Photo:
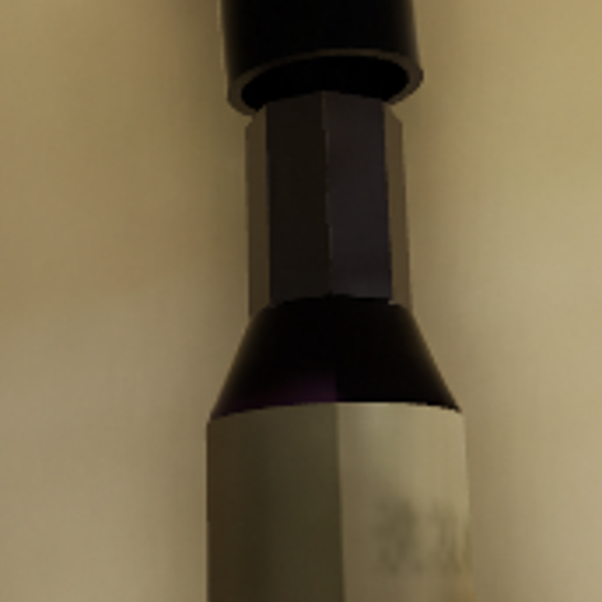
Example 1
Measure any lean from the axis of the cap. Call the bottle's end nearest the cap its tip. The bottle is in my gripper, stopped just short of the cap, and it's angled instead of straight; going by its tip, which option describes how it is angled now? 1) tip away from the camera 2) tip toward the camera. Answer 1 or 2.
1

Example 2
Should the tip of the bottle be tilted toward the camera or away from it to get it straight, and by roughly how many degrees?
Toward the camera, 6°

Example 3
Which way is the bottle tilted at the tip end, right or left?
Right

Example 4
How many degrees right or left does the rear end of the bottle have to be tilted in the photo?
4° right.

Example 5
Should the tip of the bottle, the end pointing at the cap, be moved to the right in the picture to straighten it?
No
